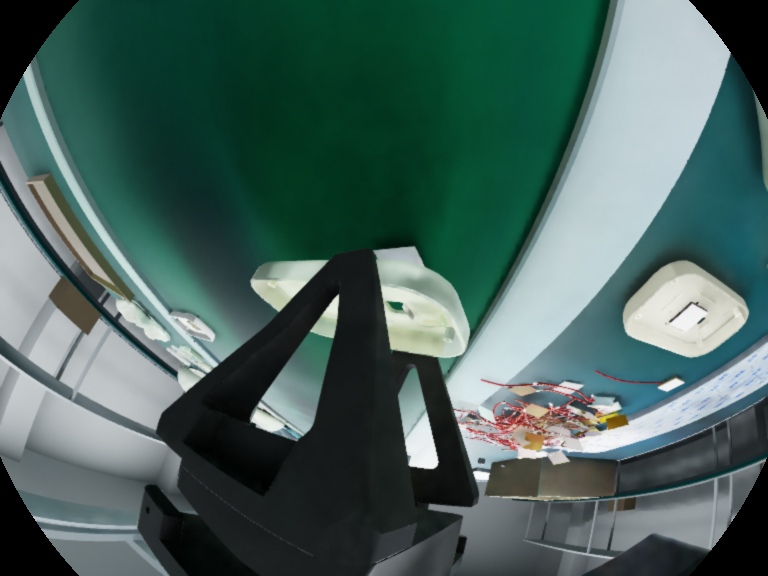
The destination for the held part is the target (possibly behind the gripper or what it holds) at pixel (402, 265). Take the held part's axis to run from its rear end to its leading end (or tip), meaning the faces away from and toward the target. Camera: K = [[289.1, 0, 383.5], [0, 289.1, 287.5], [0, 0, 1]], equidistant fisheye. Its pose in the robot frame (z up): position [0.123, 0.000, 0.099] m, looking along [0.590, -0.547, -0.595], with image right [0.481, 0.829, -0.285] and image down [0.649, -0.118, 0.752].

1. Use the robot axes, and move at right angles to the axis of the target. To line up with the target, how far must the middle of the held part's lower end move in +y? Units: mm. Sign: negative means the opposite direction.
10
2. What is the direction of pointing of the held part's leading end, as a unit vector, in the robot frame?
[-0.11, 0.12, -0.99]
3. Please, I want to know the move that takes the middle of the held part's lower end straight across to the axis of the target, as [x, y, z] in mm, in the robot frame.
[11.7, 9.6, 0.0]
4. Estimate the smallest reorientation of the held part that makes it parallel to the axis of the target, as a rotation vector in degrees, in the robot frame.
[-7, -6, 0]
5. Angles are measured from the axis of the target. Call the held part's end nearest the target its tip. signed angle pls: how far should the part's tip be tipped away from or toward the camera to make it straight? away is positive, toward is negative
+9°
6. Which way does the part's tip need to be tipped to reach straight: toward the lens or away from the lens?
Away from the lens, by 9°.
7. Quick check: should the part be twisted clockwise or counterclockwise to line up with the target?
counterclockwise
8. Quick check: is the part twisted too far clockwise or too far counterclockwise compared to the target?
clockwise
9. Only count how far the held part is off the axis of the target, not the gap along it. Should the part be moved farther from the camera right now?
Yes
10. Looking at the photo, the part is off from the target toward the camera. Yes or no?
Yes
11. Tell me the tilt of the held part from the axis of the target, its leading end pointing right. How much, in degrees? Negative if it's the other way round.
0
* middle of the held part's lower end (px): (354, 296)
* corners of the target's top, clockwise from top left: (372, 250), (415, 245), (430, 279), (390, 282)
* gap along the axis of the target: 28 mm
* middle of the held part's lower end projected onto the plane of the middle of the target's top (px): (374, 252)
